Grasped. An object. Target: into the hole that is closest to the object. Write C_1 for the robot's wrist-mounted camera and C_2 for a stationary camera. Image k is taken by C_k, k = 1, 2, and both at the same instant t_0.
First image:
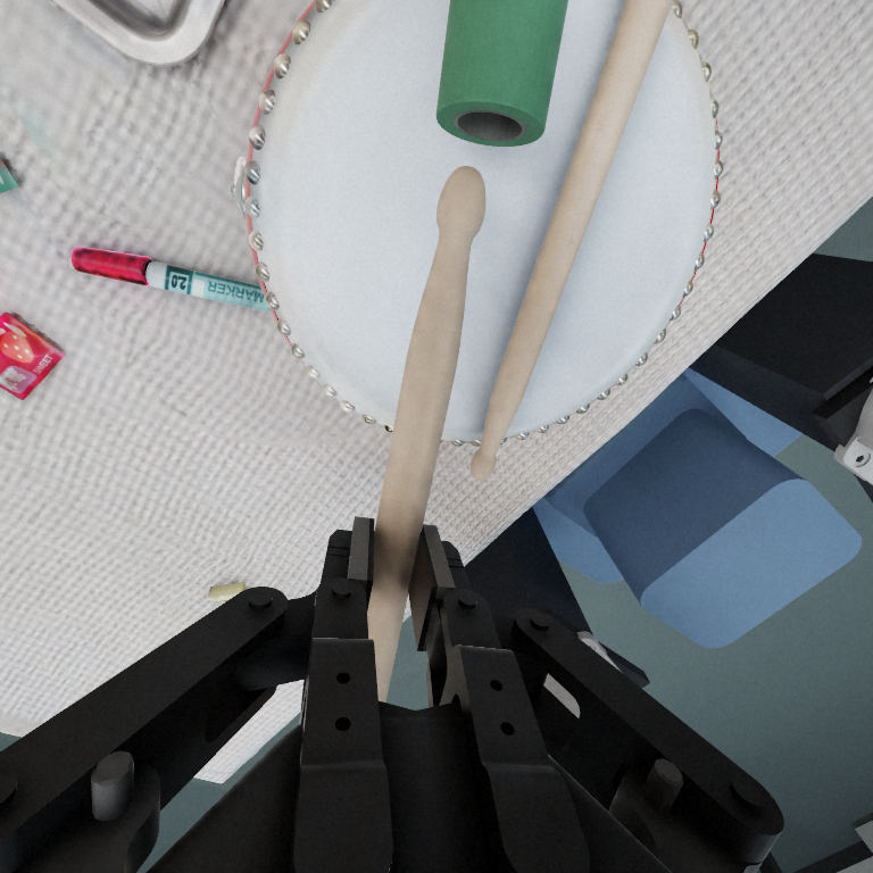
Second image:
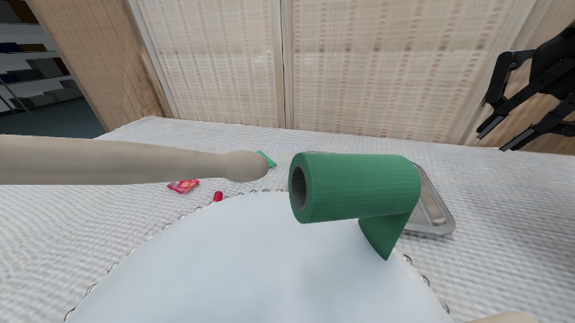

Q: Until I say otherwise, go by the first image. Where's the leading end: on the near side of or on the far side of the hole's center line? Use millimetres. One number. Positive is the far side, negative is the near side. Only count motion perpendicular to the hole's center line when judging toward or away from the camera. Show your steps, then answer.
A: The first image: leading end at [469, 167], hole at [489, 126]
The second image: leading end at [268, 166], hole at [298, 187]
Let g be the gap along the axis, d the offset away from the first image's camera, and s the offset to the right in the first image
s ≈ -3.8 mm
In the first image it looks 9.7 mm out along the axis: 0.95 g + 0.32 d = 9.7
In the second image it looks -9.1 mm across the axis (down is positive): 0.86 d + 0.52 s = -9.1
Solving: g = 13.0 mm, d = -8.3 mm
Answer: -8.3

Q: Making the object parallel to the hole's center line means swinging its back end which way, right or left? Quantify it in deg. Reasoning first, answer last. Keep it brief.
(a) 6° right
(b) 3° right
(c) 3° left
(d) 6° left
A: Leading end at [469, 167]
50 mm back along its center line: [433, 351]
If it were straight, that would be at [442, 352]
The difference has a component of 8.6 px left
At about 3.33 px/mm, that's 8.6 / 3.33 = 2.6 mm
Its back end leans asin(2.6 / 50) = 3° that way, so its leading end points right
Answer: b

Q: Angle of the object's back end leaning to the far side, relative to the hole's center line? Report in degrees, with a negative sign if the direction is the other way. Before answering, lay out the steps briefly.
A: If it were straight, the object would be seen about 75° from end-on
It's seen about 74° from end-on
Its back end leans 75 - 74 = 1° to the near side, so its leading end points to the far side
Answer: -1

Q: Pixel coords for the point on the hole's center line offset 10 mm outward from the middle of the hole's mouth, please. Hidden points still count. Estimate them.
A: [483, 166]

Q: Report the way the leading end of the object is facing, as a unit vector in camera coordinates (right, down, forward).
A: [0.19, -0.95, -0.26]

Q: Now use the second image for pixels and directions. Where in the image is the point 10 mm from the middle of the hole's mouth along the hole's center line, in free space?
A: [276, 188]

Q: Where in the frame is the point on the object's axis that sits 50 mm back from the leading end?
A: [127, 163]

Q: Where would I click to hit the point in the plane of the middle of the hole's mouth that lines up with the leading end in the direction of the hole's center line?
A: [297, 166]

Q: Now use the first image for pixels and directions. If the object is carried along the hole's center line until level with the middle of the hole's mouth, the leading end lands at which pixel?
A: [477, 112]

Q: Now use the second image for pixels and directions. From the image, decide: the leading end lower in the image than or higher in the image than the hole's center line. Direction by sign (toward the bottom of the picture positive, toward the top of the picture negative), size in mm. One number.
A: -9.2

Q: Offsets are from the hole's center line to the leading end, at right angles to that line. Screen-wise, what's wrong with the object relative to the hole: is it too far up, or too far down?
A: It's too far up on the screen.

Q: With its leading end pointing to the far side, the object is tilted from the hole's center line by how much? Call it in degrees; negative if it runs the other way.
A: -2

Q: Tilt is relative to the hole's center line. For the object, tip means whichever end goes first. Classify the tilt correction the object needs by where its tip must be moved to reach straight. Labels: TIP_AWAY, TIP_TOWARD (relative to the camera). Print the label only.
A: TIP_AWAY
